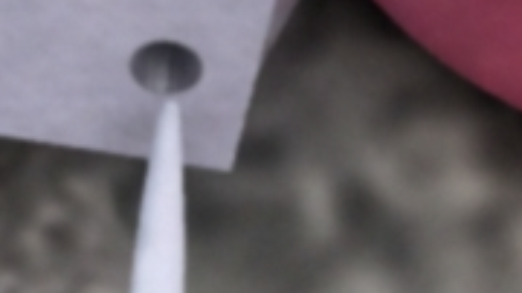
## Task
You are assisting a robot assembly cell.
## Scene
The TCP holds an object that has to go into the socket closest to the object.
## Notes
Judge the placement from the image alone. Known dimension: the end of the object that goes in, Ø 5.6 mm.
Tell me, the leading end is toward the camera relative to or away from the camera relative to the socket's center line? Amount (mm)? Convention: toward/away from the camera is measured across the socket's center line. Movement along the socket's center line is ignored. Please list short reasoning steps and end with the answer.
Leading end at (169, 108), socket at (166, 67)
Gap along the axis ≈ 0.5 mm
Pushed straight in, it lands at (169, 105)
Its miss has a component of 37.5 px away from the camera
Scale that way ≈ 6.35 px/mm
Offset = 37.5 / 6.35 = 5.9 mm
Final answer: away, 5.9 mm
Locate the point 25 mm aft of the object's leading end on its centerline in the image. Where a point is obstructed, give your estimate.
(157, 279)
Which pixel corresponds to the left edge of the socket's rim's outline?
(131, 64)
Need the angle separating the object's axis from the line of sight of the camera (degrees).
46 degrees
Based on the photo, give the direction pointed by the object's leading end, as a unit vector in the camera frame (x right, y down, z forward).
[0.00, -0.68, 0.73]
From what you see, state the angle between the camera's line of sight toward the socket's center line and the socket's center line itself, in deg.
43 degrees
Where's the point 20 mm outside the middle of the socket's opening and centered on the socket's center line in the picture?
(153, 197)
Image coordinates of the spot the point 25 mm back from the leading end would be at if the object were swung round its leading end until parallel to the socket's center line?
(153, 274)
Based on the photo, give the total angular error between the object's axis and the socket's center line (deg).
2 degrees
